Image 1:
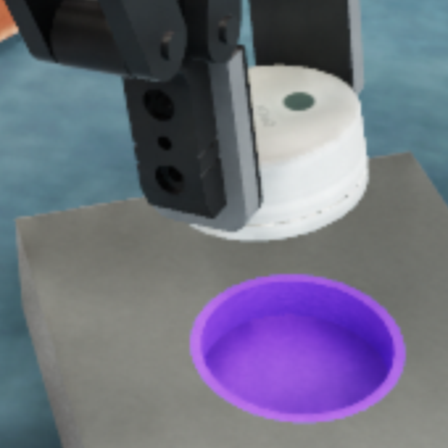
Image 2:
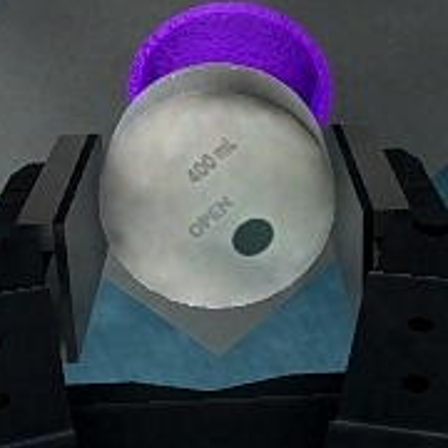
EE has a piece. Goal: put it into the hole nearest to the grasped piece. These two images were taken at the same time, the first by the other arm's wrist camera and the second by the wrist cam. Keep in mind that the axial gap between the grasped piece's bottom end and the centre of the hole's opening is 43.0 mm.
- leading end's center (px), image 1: (268, 185)
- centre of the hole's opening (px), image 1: (296, 344)
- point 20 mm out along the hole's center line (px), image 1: (301, 276)
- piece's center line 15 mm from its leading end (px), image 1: (260, 122)
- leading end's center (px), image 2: (218, 166)
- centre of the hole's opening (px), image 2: (229, 96)
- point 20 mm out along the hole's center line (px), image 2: (229, 139)
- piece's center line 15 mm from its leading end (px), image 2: (217, 199)
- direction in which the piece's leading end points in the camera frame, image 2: [-0.03, -0.28, 0.96]
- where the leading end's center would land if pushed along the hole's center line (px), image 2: (219, 67)
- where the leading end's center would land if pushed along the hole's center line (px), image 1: (262, 337)
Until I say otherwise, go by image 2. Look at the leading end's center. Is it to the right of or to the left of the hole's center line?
left
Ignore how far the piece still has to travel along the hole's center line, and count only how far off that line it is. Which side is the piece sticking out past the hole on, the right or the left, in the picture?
left
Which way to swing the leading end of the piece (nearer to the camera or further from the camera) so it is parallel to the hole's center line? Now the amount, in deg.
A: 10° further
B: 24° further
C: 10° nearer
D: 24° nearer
C
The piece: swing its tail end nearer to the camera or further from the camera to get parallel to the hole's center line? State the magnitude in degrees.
further, 10°
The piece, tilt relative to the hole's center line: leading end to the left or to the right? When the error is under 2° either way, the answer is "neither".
neither
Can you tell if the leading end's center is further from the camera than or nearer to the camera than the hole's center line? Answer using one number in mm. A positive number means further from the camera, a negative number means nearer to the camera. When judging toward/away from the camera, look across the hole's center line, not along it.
-7.5
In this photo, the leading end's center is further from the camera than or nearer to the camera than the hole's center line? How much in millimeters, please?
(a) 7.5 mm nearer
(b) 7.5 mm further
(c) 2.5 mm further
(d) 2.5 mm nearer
a
